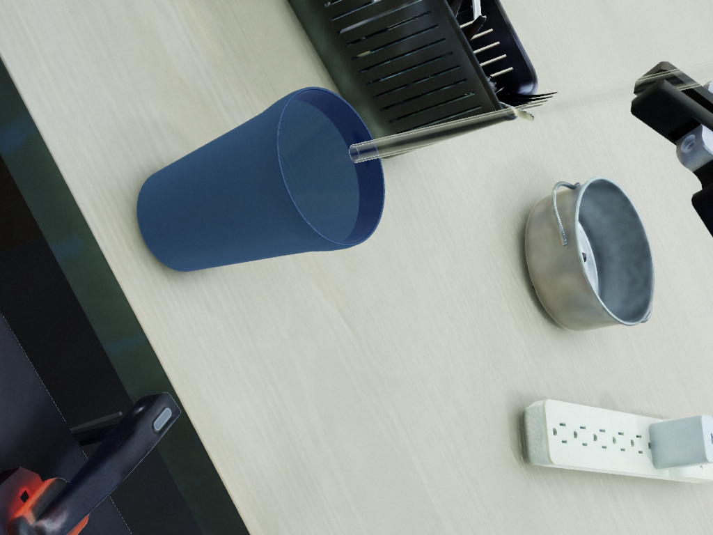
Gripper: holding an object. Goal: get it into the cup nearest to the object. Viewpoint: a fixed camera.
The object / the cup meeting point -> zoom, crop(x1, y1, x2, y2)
crop(100, 0, 440, 340)
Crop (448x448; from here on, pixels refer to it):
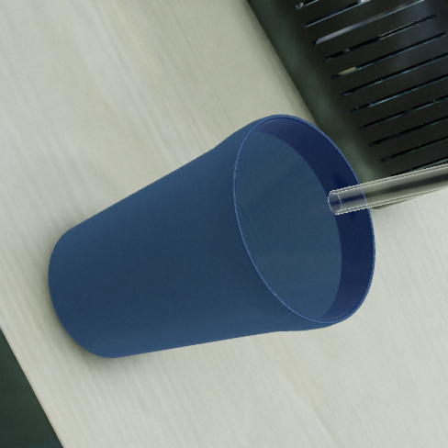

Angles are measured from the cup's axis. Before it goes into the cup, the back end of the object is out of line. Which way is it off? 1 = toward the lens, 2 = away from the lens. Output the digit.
2

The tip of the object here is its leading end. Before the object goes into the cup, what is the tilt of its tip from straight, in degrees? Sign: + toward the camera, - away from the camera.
+4°

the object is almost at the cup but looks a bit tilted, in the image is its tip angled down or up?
its tip is angled up.

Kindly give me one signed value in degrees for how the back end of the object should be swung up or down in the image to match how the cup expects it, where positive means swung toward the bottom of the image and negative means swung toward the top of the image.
-6°

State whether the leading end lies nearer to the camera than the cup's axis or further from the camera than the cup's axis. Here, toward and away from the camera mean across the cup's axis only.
Nearer

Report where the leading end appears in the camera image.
(334, 202)

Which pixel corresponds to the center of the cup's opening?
(307, 218)

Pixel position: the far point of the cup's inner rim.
(364, 198)

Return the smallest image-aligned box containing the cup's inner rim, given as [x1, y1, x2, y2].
[236, 118, 372, 319]

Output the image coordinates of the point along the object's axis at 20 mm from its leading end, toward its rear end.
(378, 192)

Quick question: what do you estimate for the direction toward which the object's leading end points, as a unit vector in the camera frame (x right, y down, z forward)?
[-0.83, 0.14, 0.55]

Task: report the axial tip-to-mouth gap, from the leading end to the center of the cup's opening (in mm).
17.0

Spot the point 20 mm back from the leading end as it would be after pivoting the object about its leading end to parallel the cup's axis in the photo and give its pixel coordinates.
(375, 188)

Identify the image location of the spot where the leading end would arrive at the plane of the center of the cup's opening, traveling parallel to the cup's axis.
(301, 214)

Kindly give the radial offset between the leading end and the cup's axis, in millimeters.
3.7
